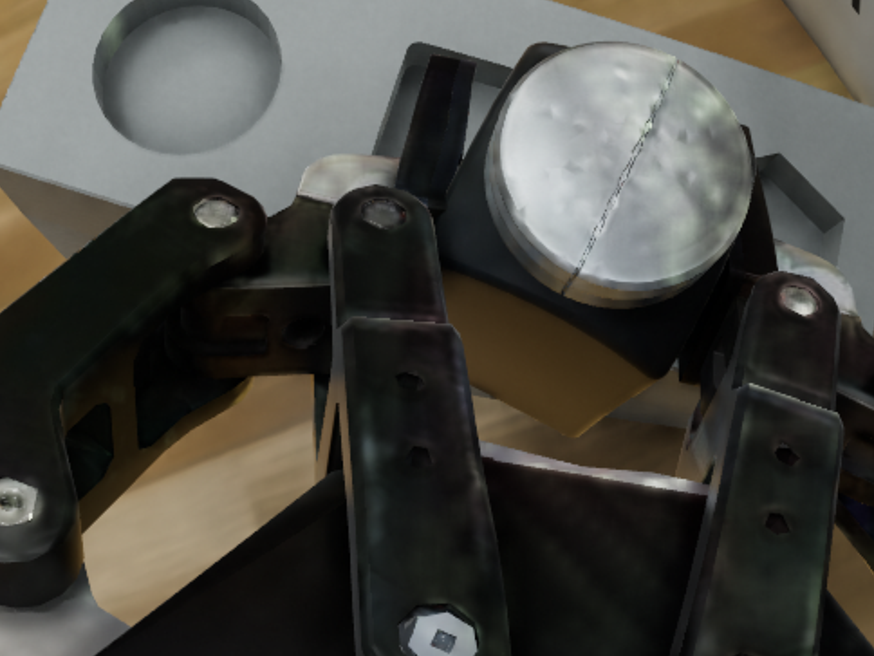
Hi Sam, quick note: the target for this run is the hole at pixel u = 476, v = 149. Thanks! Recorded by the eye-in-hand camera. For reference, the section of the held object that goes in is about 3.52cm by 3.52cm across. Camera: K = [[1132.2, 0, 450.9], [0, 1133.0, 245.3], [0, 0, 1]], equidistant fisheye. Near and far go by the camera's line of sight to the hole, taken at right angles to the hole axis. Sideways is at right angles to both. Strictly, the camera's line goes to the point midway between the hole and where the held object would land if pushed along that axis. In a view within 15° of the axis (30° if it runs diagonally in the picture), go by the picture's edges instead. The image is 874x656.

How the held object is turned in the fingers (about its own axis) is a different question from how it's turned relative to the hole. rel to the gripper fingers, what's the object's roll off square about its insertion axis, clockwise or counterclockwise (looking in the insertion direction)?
clockwise
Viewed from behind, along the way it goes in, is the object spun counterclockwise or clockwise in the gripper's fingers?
clockwise
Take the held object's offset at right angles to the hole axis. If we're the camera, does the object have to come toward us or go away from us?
away from us
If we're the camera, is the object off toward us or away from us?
toward us
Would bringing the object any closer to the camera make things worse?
Yes
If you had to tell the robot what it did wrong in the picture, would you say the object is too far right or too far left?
I'd say it's too far right.
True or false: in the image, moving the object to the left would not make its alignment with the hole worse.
True
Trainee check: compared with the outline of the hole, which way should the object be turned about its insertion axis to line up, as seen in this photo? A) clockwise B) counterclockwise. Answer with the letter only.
B
